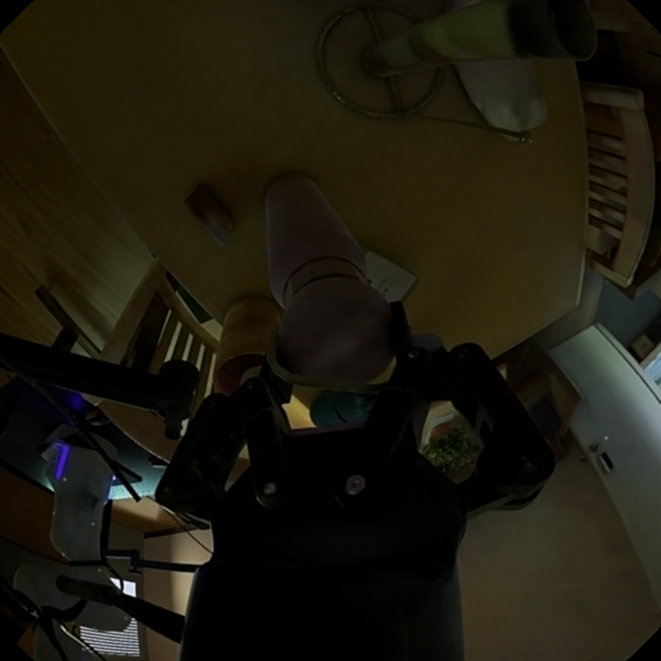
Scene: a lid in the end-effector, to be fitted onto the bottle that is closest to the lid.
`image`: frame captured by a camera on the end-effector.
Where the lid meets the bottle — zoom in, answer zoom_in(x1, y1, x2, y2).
zoom_in(220, 210, 420, 410)
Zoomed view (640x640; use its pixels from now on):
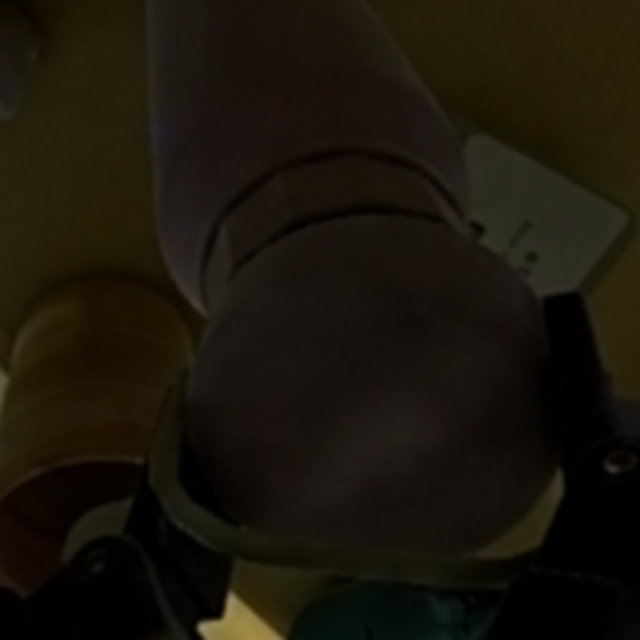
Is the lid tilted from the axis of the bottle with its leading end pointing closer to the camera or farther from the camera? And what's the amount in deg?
Farther, 9 degrees
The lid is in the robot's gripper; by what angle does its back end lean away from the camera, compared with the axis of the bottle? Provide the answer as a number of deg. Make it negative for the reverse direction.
-9
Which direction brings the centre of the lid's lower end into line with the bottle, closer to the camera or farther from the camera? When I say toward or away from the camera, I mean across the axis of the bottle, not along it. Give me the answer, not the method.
Farther
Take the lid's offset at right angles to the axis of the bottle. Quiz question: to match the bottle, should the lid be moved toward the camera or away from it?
Away from it
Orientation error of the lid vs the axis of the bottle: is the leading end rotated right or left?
Right
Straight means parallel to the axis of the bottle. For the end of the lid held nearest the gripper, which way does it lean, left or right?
left
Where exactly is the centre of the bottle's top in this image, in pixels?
(354, 325)
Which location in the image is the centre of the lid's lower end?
(379, 375)
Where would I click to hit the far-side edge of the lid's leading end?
(417, 506)
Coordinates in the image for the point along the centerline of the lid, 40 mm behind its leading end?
(367, 543)
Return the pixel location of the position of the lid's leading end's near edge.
(333, 216)
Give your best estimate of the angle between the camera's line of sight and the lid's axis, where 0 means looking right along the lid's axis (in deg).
34 degrees
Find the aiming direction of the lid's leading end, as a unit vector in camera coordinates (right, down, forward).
[0.06, -0.57, 0.82]
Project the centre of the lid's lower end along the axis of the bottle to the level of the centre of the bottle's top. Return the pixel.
(355, 305)
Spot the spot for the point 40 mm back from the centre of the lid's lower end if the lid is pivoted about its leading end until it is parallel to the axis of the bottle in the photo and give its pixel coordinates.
(442, 558)
